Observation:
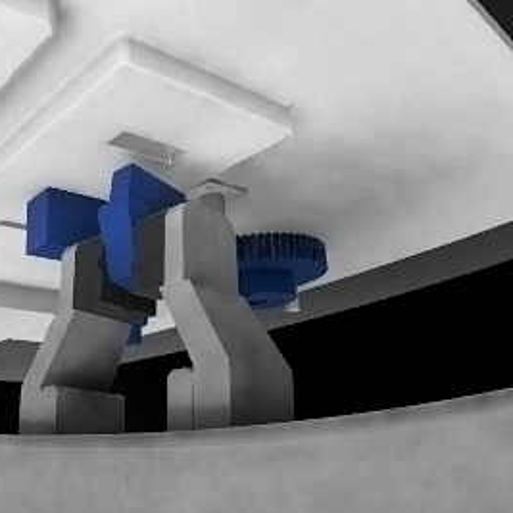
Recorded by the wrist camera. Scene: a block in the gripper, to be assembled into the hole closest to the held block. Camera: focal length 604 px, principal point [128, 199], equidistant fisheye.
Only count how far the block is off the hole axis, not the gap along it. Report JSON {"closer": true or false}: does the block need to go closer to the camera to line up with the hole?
{"closer": true}
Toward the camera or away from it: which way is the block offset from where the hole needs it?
Away
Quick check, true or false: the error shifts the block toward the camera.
False
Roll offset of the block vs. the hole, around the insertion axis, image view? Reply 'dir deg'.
cw 7.3
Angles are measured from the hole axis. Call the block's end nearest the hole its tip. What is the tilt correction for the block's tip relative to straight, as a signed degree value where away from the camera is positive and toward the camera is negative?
-7.7°
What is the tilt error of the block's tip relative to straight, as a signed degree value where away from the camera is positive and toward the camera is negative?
+7.7°
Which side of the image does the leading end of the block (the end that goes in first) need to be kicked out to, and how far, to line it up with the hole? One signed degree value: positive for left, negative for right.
7.2°
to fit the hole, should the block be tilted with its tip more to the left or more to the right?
left
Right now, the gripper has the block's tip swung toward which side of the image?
Right
